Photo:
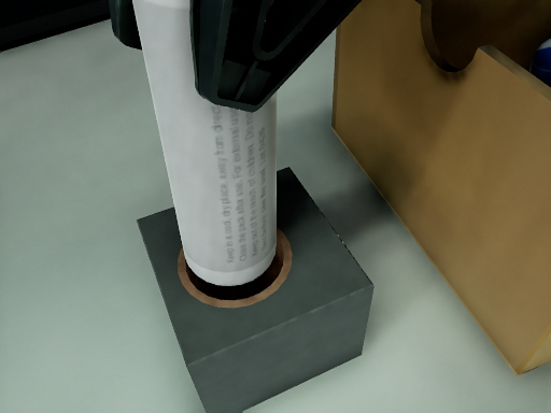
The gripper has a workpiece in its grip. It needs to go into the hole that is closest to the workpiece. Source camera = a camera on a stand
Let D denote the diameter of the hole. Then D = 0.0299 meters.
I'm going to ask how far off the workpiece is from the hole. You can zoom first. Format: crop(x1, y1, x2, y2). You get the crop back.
crop(70, 100, 370, 400)
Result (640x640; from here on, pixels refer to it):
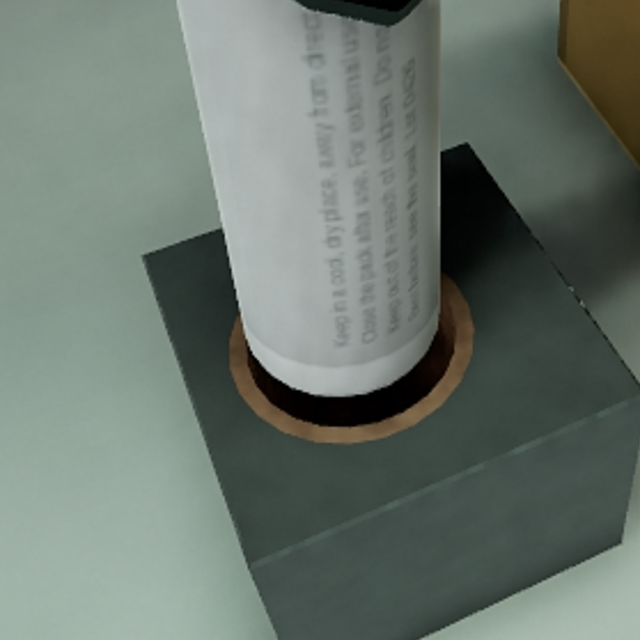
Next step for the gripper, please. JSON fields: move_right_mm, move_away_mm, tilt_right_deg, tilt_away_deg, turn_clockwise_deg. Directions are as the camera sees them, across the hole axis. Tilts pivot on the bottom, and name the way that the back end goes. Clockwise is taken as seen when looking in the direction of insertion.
{"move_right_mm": 0.8, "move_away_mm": -1.4, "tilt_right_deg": -3, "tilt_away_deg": -2, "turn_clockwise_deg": 0}
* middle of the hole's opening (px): (351, 336)
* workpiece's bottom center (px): (343, 324)
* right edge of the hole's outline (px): (454, 316)
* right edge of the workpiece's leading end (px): (434, 310)
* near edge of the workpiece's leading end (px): (357, 400)
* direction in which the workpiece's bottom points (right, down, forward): [0.00, 0.71, 0.71]
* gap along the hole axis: 1.2 mm
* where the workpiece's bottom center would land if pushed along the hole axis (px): (344, 329)
